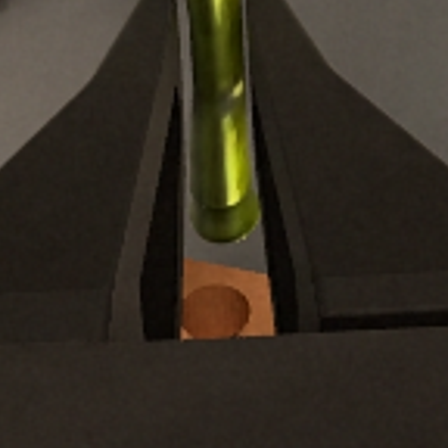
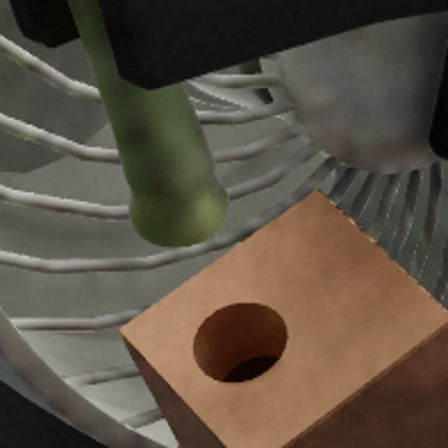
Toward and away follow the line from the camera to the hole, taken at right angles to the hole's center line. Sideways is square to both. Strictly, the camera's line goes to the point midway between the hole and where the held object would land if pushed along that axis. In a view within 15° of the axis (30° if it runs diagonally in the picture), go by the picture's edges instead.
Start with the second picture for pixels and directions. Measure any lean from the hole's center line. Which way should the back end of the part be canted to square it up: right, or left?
It should be canted left.

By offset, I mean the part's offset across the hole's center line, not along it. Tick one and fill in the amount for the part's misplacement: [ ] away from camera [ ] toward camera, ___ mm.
Away from camera, 3 mm

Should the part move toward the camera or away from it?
toward

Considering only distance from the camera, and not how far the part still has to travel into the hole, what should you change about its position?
Move it closer to the camera

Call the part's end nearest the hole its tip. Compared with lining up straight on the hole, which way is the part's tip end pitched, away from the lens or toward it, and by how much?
Toward the lens, 3°

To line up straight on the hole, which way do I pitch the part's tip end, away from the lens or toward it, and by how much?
Away from the lens, 3°
